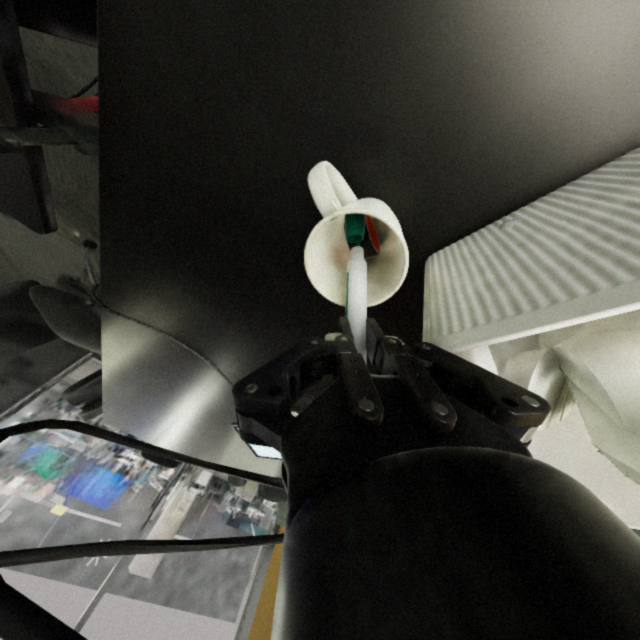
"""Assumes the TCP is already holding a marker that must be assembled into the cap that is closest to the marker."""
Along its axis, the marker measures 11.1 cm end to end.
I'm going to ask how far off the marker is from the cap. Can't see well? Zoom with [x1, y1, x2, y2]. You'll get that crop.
[310, 190, 410, 290]
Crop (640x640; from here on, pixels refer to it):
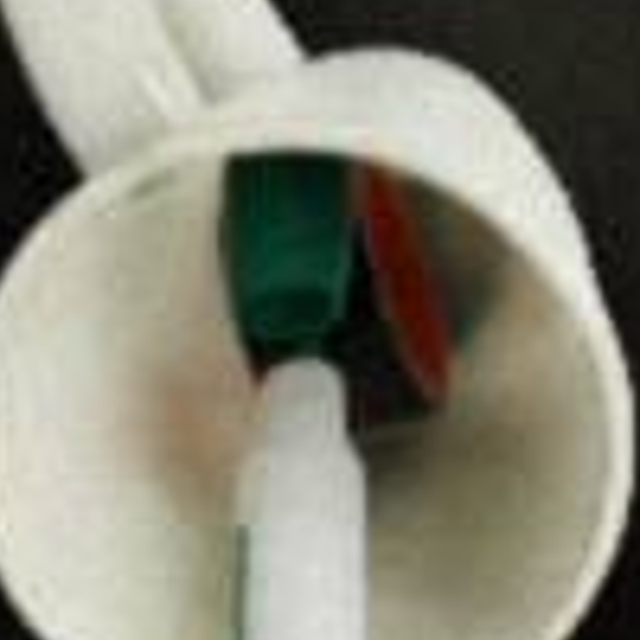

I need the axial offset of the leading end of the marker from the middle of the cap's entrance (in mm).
3.0

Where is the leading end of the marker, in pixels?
(302, 336)

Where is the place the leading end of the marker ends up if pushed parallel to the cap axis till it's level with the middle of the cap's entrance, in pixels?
(303, 316)

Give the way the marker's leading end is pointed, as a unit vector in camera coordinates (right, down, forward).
[0.06, -0.97, 0.22]

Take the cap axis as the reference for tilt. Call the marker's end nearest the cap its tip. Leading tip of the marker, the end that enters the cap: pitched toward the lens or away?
Away

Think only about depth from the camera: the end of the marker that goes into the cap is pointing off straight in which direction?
Away from the camera

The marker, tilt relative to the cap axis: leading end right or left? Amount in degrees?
1° left

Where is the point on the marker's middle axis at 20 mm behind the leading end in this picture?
(300, 463)

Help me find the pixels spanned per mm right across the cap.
7.1

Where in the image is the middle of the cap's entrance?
(286, 310)
